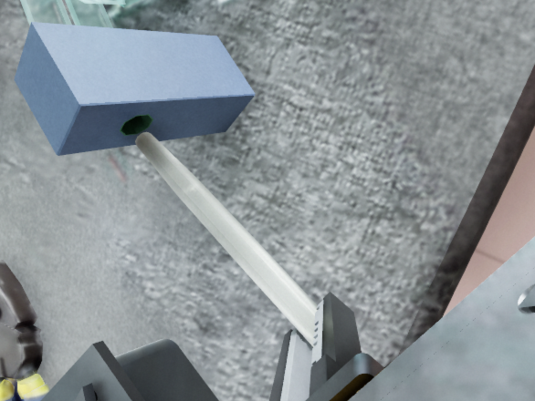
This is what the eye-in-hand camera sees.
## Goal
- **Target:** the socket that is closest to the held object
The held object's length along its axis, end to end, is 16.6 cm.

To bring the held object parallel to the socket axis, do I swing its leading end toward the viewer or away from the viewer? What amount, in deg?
toward, 3°

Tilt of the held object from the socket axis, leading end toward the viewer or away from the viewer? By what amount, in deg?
away, 3°

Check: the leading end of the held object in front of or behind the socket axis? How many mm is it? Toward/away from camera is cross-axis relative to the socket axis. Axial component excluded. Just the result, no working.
behind, 8.4 mm

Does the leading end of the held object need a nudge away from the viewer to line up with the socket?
no

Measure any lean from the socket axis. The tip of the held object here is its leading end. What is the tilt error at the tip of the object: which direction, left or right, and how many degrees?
Left, 11°

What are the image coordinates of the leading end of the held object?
(142, 137)

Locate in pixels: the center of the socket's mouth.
(136, 125)

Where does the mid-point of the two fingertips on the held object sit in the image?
(318, 325)

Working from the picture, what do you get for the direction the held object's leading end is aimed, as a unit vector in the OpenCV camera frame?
[-0.69, -0.71, 0.14]

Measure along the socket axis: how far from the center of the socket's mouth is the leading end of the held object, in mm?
1.1 mm

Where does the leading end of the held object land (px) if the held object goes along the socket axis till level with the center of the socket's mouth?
(140, 135)
